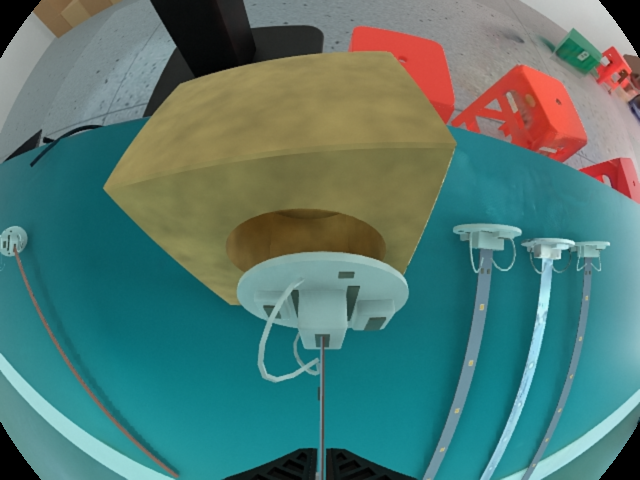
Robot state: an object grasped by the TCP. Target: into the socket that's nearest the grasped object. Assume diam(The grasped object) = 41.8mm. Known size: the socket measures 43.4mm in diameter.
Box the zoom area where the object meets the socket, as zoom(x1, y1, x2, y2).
zoom(130, 90, 520, 480)
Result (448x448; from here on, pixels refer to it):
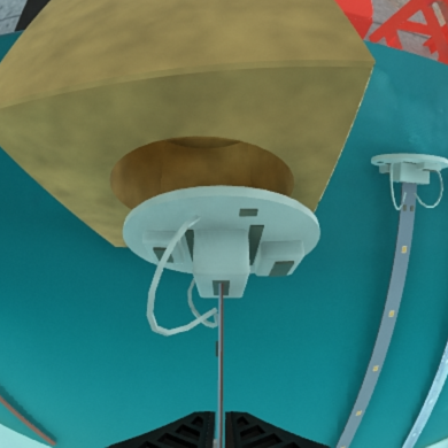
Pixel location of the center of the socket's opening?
[201, 193]
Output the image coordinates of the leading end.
[221, 238]
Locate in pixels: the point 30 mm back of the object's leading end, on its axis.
[220, 380]
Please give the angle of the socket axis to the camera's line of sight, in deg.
63°
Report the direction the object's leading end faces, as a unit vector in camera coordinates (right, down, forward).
[0.01, -0.80, 0.60]
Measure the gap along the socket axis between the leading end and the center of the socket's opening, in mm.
11.4 mm
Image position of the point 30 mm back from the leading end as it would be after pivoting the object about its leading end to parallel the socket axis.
[223, 379]
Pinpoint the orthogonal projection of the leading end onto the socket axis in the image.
[201, 239]
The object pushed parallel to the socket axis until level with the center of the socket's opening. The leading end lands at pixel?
[220, 192]
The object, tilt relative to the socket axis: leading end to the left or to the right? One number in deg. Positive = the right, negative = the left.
1
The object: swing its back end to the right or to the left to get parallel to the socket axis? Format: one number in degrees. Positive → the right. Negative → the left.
1
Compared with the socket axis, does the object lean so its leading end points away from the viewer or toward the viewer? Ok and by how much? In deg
Away, 5°
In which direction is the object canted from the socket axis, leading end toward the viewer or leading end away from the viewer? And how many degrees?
Away, 5°
